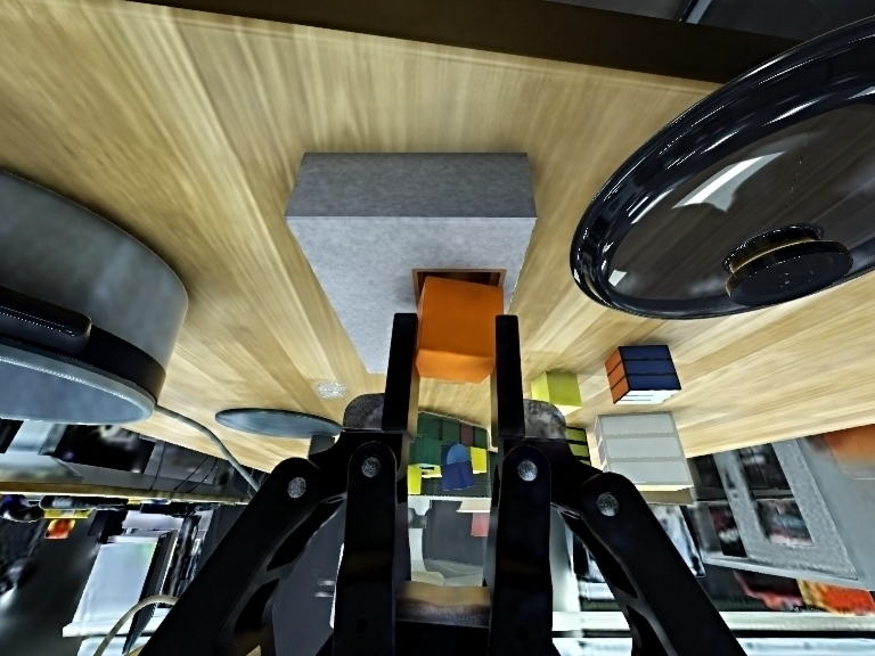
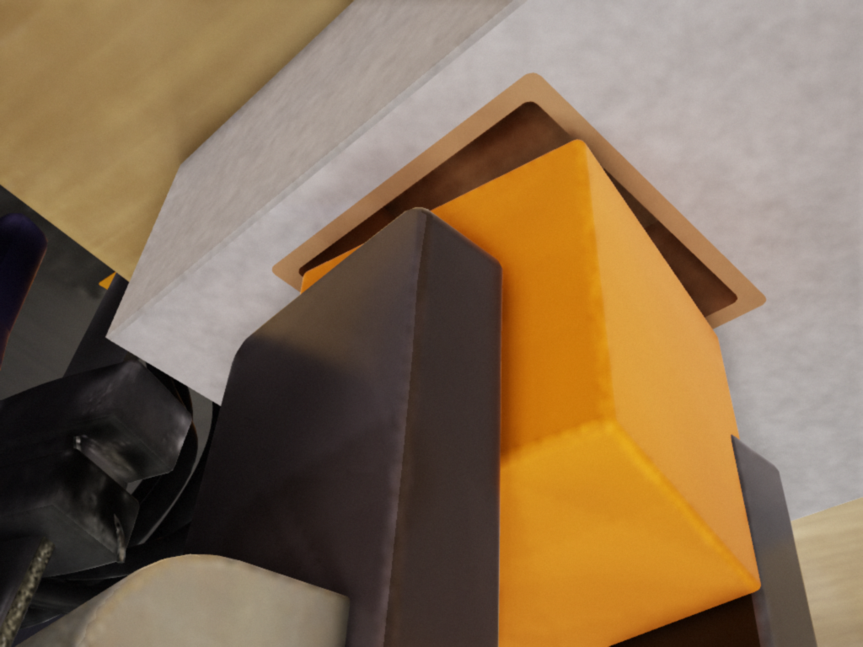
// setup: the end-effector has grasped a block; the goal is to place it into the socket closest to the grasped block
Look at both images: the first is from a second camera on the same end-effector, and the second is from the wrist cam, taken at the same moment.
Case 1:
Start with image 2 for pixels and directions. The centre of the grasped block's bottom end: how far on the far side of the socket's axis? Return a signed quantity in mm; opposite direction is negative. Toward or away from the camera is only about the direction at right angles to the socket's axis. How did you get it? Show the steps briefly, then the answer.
Image 2: leading end at x=515, y=304, socket at x=514, y=285
Image 1: leading end at x=456, y=300, socket at x=457, y=295
Let g be the gap along the axis, d the offset away from image 2's camera, and s the offset to the right in image 2
s ≈ 0.2 mm
In image 2 it looks 1.6 mm out along the axis: 0.71 g + 0.7 d = 1.6
In image 1 it looks 1.6 mm out along the axis: 0.83 g - 0.4 d + 0.38 s = 1.6
Solving: g = 2.0 mm, d = 0.3 mm
Final answer: 0.3
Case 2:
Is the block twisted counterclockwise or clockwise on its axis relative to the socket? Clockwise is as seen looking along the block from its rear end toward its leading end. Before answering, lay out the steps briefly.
Across its leading end, its midline runs from x=391, y=356 to x=657, y=244
Matched to the socket, that would run from x=409, y=370 to x=640, y=225
So it's rolled about 11° clockwise
Final answer: Clockwise
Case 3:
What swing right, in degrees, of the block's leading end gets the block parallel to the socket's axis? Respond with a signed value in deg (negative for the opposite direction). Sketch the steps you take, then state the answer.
Leading end at x=515, y=304
20 mm back along its center line: x=520, y=506
If it were straight, that would be at x=503, y=505
The difference has a component of 17.6 px right
At about 13.97 px/mm, that's 17.6 / 13.97 = 1.3 mm
Its rear end leans asin(1.3 / 20) = 4° that way, so its leading end points left
Final answer: 4
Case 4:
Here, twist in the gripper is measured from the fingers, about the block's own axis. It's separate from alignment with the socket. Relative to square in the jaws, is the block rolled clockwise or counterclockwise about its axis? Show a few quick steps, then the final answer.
Across its leading end, its midline runs from x=391, y=356 to x=657, y=244
Square in the fingers, that would run from x=413, y=372 to x=636, y=222
So it's rolled about 13° clockwise
Final answer: Clockwise
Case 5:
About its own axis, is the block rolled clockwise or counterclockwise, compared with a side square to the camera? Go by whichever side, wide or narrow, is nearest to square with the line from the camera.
Counterclockwise
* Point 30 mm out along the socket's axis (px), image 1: x=457, y=374
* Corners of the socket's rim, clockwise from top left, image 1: x=417, y=271, x=501, y=272, x=490, y=315, x=421, y=314
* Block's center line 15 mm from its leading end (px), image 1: x=454, y=338
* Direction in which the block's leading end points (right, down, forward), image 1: [0.06, -0.90, 0.43]
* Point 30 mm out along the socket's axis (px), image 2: x=494, y=607
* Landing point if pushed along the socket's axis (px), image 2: x=516, y=287
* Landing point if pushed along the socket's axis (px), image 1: x=456, y=295
